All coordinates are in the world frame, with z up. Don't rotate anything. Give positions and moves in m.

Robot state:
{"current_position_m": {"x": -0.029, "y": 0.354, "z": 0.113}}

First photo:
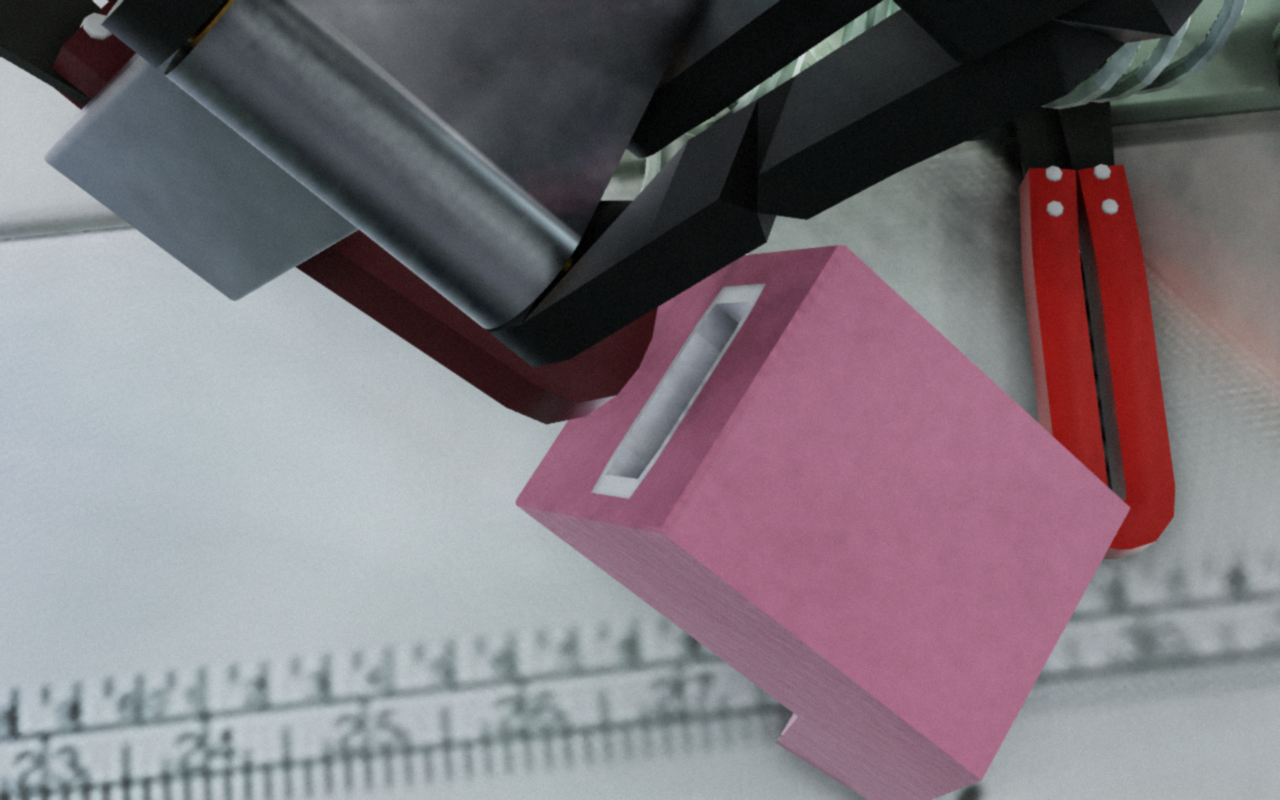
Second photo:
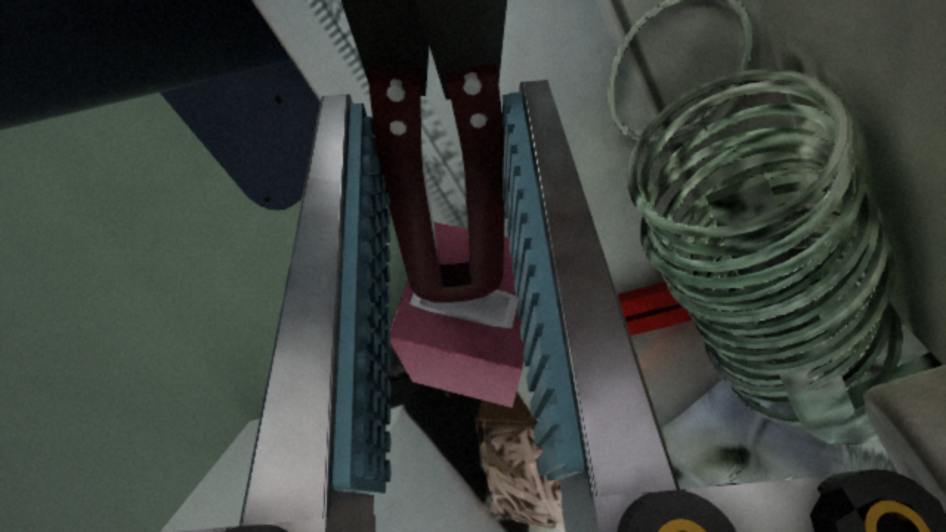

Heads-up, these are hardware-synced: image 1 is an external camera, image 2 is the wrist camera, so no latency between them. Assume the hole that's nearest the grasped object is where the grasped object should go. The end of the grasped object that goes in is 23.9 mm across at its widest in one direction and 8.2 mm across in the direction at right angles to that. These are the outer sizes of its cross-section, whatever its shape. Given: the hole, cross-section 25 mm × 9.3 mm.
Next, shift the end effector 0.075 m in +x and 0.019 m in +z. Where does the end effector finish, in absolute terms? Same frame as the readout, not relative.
{"x": 0.046, "y": 0.354, "z": 0.132}
